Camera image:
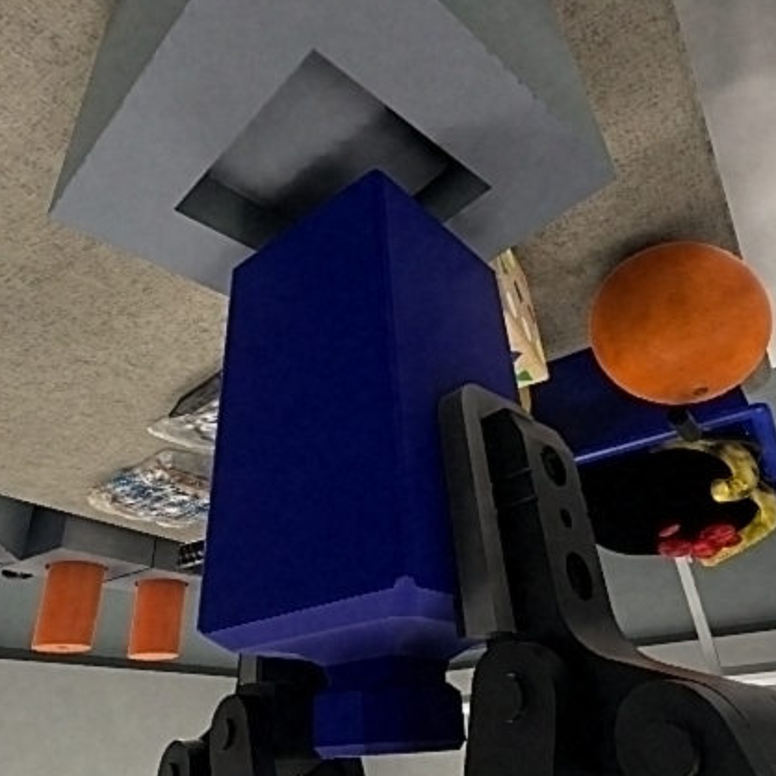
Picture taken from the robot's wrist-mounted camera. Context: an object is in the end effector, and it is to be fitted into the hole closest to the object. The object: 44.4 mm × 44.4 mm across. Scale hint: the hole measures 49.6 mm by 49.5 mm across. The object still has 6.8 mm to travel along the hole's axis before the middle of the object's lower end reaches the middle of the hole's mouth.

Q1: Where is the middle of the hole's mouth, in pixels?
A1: [332, 198]

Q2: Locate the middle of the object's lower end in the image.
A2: [366, 269]

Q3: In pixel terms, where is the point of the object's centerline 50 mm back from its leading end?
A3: [376, 471]

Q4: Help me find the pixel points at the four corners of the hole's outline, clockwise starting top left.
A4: [312, 46], [493, 187], [345, 296], [172, 209]

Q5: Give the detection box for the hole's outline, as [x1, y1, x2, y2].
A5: [172, 46, 493, 296]

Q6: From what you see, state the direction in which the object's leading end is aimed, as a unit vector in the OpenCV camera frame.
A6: [-0.05, -0.84, 0.55]

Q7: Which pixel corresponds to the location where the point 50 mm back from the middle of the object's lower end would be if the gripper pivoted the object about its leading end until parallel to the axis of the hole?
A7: [378, 471]

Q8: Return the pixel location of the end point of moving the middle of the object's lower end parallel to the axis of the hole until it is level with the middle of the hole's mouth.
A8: [365, 247]

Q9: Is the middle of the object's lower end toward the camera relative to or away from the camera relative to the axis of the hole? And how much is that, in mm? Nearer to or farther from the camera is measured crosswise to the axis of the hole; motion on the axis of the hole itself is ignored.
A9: Away, 16 mm

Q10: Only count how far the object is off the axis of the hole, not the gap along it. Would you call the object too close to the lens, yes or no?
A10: No

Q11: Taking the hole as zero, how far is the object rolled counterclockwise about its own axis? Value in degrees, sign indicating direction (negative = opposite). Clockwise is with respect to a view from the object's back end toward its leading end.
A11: -6

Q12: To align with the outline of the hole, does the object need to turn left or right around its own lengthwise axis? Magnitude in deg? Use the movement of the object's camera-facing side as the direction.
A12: Left, 6 degrees

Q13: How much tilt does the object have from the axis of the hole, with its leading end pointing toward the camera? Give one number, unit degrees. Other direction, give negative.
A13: 0

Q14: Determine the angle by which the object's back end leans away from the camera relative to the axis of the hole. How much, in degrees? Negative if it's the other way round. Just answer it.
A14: 0

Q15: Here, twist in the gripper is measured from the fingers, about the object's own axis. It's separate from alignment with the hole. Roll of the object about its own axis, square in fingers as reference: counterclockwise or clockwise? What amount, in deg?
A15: Clockwise, 6 degrees
